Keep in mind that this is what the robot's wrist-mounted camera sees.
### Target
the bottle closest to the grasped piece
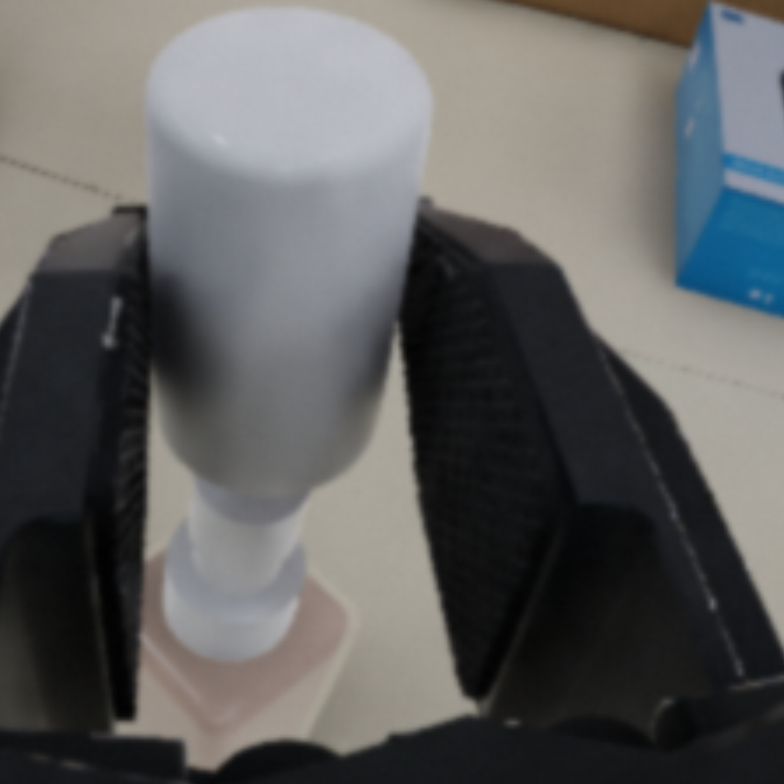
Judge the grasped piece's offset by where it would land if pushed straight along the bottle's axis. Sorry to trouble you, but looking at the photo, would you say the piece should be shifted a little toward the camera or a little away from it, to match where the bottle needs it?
away
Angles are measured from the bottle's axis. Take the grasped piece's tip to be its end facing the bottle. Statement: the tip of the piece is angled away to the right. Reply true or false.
true
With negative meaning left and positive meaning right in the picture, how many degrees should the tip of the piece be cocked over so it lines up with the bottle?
-4°
